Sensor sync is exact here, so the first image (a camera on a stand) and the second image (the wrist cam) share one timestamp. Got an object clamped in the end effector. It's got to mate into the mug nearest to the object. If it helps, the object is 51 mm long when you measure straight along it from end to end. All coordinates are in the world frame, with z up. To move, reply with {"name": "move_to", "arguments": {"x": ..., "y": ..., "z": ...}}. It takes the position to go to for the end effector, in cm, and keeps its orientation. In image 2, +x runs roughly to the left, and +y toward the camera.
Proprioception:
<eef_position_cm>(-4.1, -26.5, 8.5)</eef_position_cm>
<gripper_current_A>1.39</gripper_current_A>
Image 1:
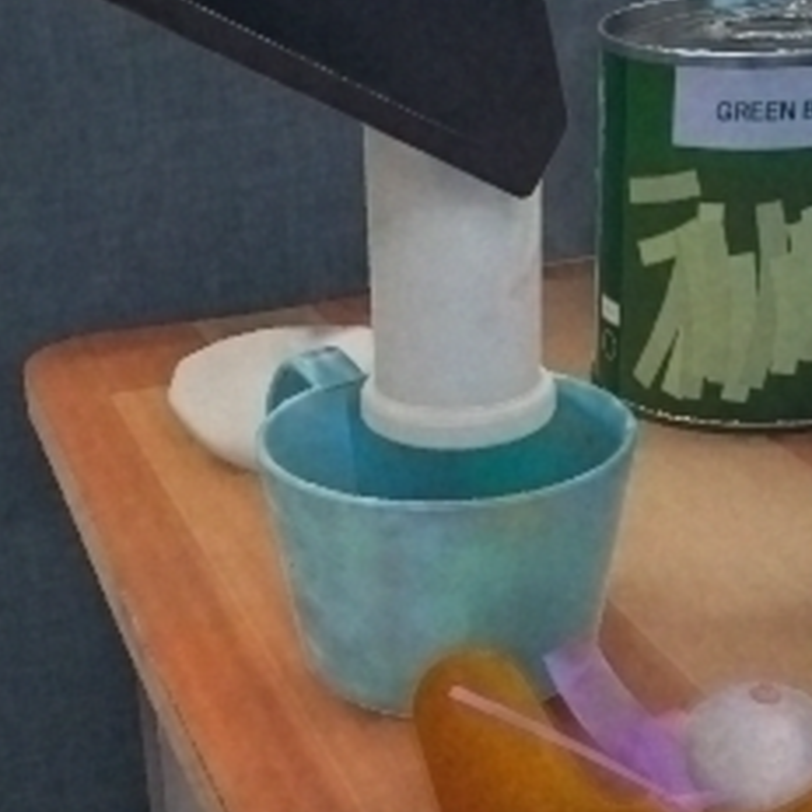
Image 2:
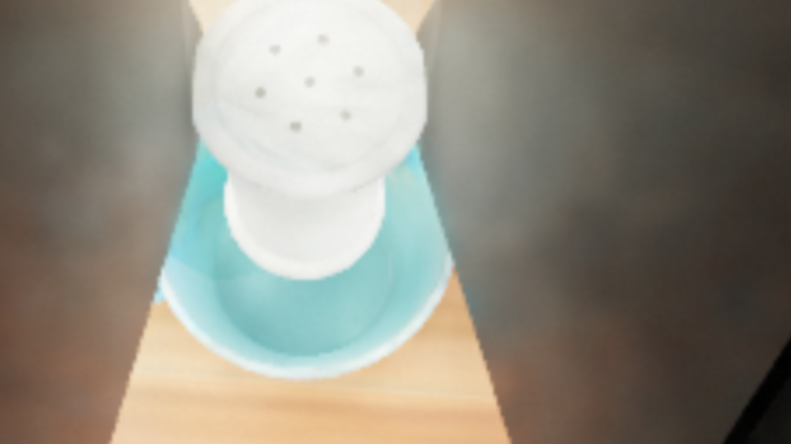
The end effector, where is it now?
(-4.1, -26.5, 8.5)
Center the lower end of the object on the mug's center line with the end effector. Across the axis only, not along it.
{"name": "move_to", "arguments": {"x": -4.1, "y": -26.3, "z": 8.5}}
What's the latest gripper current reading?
1.39 A
